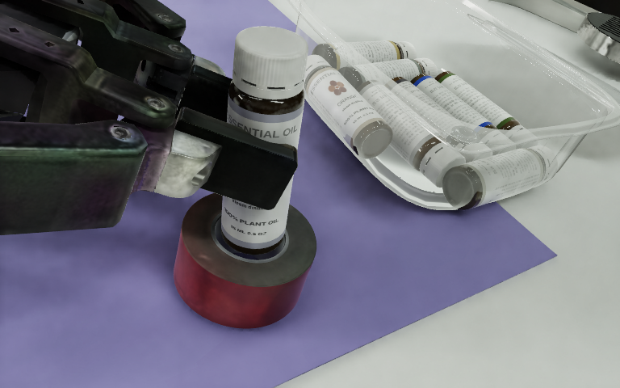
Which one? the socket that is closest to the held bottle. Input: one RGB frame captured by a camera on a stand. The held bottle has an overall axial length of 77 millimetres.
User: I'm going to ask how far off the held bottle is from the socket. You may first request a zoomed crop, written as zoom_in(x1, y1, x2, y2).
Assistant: zoom_in(90, 10, 430, 350)
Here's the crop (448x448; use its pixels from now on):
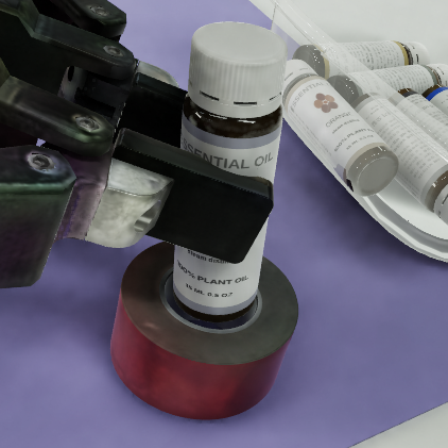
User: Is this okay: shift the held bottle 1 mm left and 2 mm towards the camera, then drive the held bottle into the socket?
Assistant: No. That move goes the wrong way. Tilt the held bottle's top 7° right, pivoting on its bottom. Move the held bottle 1 mm left and 2 mm away from the camera. Then guide it straight in.
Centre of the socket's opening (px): [211, 294]
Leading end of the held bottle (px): [214, 295]
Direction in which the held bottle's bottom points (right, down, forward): [-0.14, 0.77, 0.62]
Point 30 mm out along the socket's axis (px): [232, 213]
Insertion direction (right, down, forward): [-0.25, 0.75, 0.61]
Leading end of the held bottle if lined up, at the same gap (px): [212, 289]
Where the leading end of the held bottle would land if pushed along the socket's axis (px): [212, 300]
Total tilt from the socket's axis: 7°
